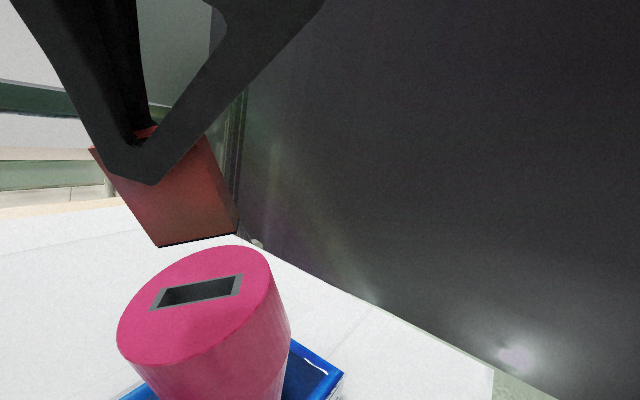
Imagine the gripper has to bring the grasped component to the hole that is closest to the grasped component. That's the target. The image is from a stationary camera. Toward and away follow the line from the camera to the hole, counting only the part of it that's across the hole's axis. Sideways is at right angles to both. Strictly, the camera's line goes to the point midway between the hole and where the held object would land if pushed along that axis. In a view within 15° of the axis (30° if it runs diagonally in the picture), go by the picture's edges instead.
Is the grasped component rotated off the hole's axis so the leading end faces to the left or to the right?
right
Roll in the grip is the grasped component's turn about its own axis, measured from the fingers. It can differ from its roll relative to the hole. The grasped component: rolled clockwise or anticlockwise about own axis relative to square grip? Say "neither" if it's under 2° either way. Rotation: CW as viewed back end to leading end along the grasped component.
neither
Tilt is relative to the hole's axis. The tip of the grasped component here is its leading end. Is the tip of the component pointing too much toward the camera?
No
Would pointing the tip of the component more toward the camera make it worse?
No
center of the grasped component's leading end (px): (200, 232)
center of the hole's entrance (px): (197, 291)
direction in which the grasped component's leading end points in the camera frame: [0.17, 0.81, 0.57]
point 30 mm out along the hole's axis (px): (167, 237)
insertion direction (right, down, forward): [0.18, 0.86, 0.48]
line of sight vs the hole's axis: 53°
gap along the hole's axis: 27.8 mm
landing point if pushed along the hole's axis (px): (224, 282)
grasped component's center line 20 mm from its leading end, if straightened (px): (179, 189)
